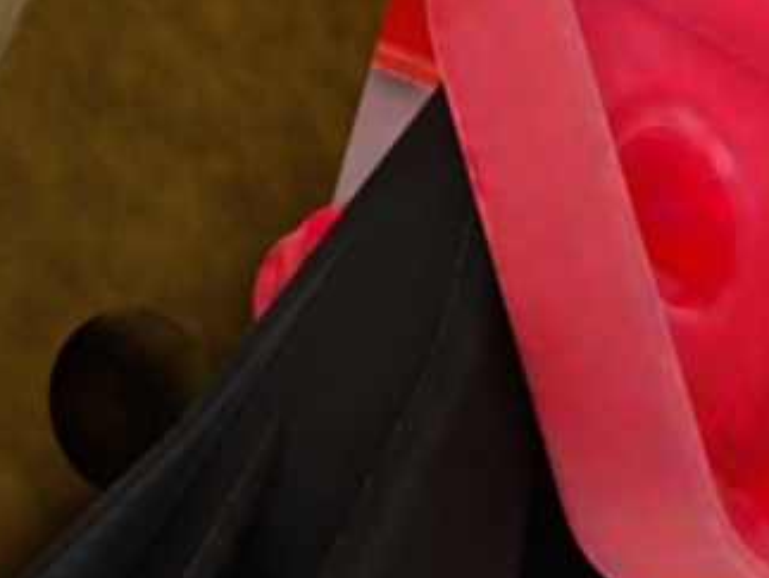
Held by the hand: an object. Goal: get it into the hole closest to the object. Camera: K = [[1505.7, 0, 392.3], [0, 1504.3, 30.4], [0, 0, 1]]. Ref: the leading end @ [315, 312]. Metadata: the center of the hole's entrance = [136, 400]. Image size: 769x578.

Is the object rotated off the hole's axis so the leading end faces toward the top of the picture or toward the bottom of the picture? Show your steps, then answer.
Leading end at [315, 312]
50 mm back along its center line: [728, 200]
If it were straight, that would be at [716, 156]
The difference has a component of 46.0 px toward the bottom of the picture
At about 14.47 px/mm, that's 46.0 / 14.47 = 3.2 mm
Its rear end leans asin(3.2 / 50) = 4° that way, so its leading end points toward the top of the picture
So: up

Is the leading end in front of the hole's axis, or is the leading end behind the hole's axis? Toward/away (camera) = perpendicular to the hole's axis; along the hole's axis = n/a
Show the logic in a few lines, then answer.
Leading end at [315, 312], hole at [136, 400]
Gap along the axis ≈ 18.0 mm
Pushed straight in, it lands at [217, 350]
Its miss has a component of 92.6 px away from the viewer
Scale that way ≈ 8.71 px/mm
Offset = 92.6 / 8.71 = 10.6 mm
So: behind

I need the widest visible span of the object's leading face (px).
166 px

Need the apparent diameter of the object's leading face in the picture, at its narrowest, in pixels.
132 px

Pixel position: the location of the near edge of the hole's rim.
[54, 432]

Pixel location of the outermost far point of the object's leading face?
[375, 289]

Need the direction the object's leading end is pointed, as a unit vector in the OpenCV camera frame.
[-0.61, 0.29, 0.73]
